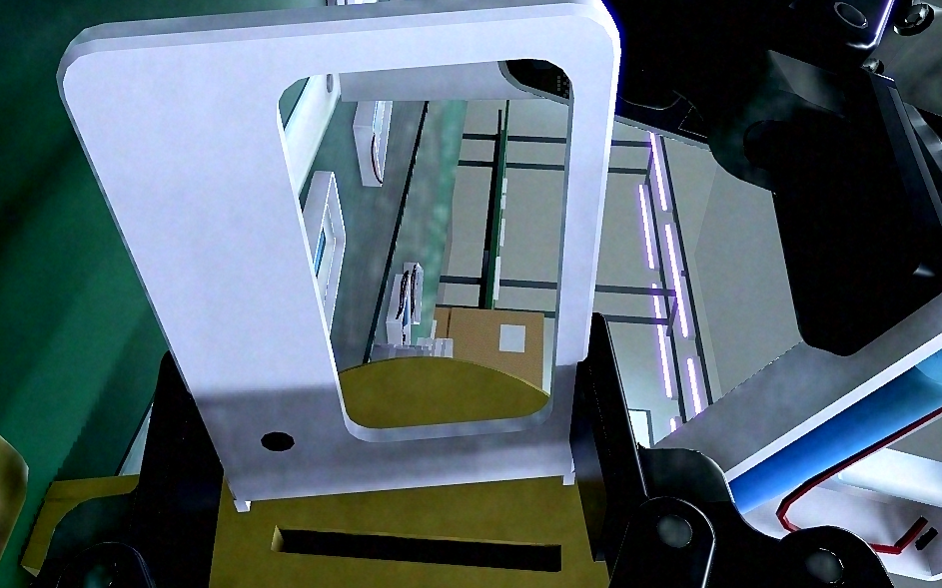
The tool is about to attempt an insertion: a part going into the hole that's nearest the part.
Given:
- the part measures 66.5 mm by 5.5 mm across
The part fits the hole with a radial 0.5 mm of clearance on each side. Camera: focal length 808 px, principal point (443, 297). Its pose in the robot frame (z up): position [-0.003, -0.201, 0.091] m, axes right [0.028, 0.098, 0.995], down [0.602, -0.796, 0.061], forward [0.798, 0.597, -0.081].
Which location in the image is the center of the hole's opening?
(415, 548)
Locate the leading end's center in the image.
(406, 487)
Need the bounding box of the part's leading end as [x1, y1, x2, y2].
[238, 462, 574, 512]
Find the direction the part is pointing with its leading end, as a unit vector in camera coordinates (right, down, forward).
[0.05, 0.71, 0.70]
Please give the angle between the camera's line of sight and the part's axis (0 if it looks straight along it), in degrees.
33°
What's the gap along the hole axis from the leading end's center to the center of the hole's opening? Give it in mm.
34 mm
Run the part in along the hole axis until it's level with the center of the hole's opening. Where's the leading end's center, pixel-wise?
(415, 547)
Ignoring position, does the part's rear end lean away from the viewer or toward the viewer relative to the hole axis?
Away
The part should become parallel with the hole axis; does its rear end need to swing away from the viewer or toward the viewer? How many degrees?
Toward, 9°
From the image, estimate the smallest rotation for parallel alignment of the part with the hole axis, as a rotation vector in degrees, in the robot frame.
[0, 2, 8]
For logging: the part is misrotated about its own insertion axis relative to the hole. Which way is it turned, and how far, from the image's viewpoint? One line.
counterclockwise 9 degrees
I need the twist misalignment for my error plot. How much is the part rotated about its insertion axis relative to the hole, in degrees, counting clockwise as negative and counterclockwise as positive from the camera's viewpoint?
9°
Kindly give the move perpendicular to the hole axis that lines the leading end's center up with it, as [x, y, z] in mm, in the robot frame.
[0.0, -0.2, 0.0]
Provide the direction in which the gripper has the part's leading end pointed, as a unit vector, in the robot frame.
[0.99, -0.15, 0.04]
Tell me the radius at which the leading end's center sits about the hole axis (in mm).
0 mm
